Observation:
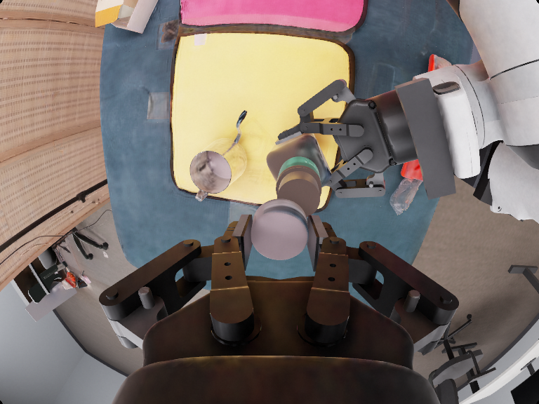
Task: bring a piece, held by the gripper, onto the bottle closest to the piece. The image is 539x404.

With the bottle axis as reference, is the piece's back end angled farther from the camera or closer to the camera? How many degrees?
2° closer
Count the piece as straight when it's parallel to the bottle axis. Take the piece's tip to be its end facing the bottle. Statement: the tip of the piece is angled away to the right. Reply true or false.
false
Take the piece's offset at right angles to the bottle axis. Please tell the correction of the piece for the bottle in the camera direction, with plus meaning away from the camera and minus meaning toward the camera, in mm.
-17.1 mm
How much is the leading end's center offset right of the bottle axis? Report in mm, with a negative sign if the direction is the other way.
-11.2
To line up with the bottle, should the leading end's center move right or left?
right
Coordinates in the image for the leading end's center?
(279, 223)
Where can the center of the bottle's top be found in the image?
(298, 199)
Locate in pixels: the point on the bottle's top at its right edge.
(320, 202)
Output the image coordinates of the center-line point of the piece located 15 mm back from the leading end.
(279, 233)
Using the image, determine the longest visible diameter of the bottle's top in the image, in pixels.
43
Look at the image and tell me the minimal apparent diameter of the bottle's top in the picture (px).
39
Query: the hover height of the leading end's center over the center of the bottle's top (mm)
7.8
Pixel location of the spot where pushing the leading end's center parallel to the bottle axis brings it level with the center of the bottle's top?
(280, 218)
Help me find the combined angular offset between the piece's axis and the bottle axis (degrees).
5
